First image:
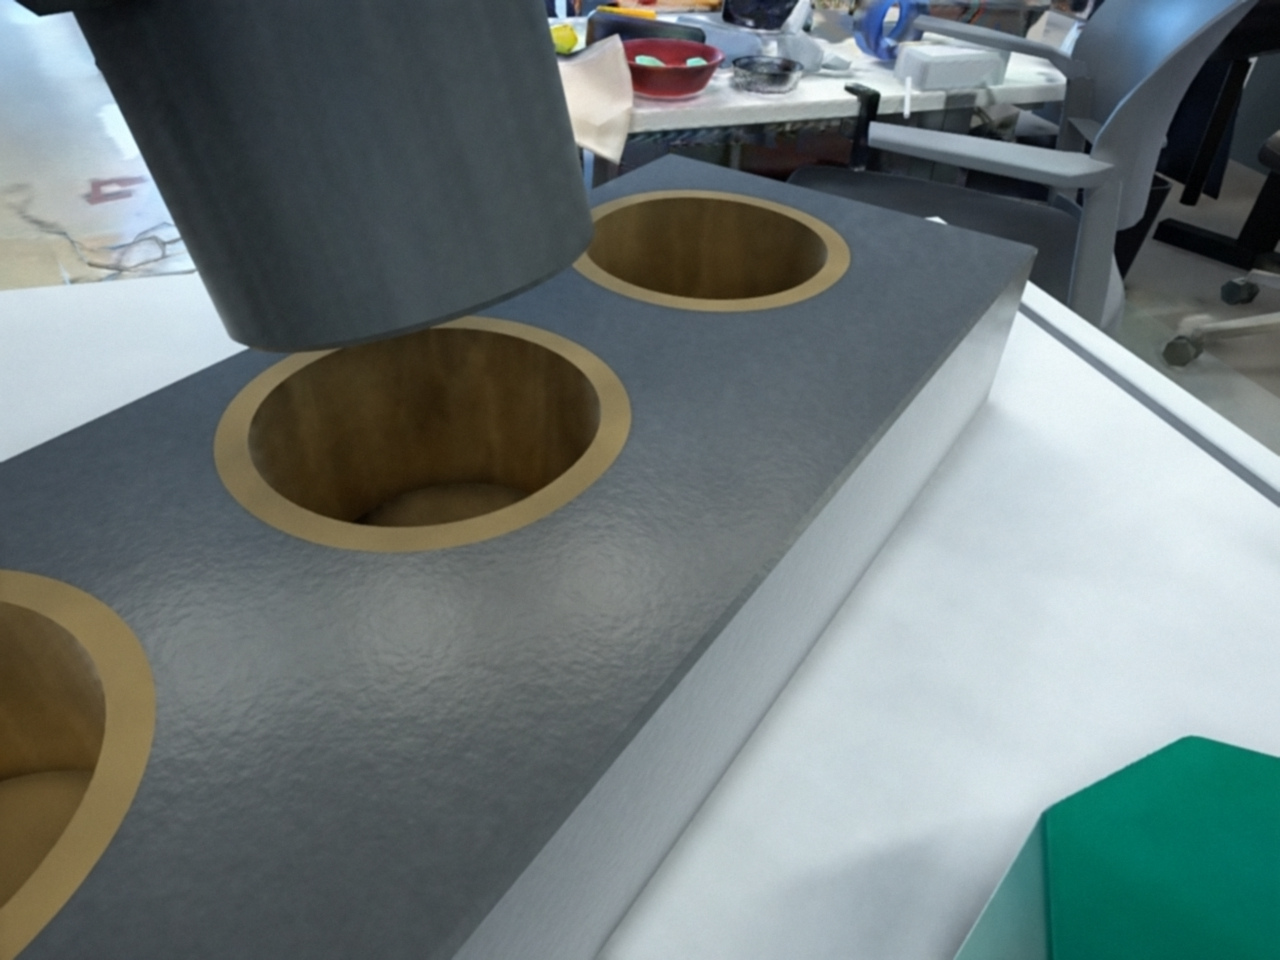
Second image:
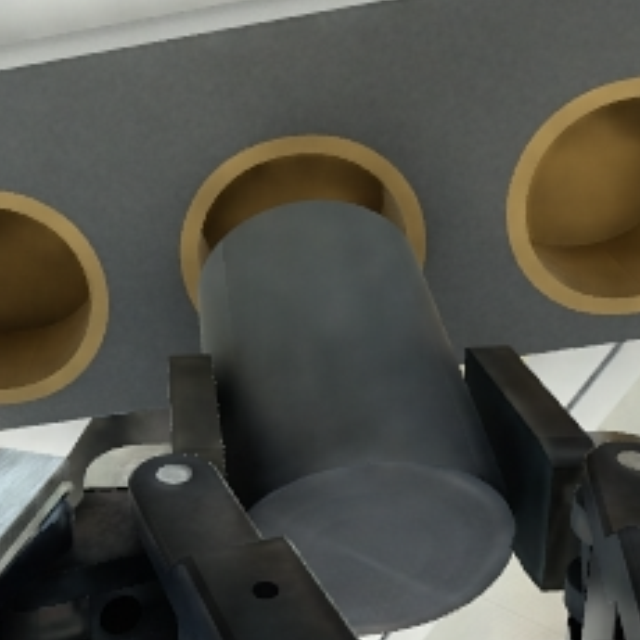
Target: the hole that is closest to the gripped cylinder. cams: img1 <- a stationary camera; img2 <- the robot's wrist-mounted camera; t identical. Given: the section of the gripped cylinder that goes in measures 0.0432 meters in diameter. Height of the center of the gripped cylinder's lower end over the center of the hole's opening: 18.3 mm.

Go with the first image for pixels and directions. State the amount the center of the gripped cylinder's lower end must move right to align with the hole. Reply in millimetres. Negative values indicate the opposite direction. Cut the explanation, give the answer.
-1.0
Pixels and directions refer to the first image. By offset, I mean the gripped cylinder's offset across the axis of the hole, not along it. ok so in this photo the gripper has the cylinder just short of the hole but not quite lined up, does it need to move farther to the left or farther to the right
farther to the left
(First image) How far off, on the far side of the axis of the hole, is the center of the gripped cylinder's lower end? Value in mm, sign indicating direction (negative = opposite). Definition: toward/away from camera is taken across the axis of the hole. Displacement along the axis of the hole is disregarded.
0.1
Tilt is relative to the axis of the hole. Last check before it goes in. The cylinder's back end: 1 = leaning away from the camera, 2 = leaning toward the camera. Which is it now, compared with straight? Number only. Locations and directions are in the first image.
1
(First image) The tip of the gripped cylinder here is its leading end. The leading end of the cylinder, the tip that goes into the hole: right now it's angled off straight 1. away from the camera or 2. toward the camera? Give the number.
2
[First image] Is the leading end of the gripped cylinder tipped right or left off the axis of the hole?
right
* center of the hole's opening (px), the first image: [428, 411]
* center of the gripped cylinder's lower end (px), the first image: [418, 280]
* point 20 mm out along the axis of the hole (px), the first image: [407, 267]
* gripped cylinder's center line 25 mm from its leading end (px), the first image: [337, 44]
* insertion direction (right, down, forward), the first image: [-0.03, 0.78, 0.62]
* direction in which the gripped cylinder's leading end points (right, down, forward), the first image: [0.21, 0.85, 0.49]
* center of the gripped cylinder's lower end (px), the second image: [307, 286]
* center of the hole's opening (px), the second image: [302, 253]
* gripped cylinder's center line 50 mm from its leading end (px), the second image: [353, 493]
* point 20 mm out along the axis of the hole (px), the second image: [312, 292]
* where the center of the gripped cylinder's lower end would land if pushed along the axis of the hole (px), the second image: [298, 251]
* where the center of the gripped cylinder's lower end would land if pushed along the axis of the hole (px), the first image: [436, 410]
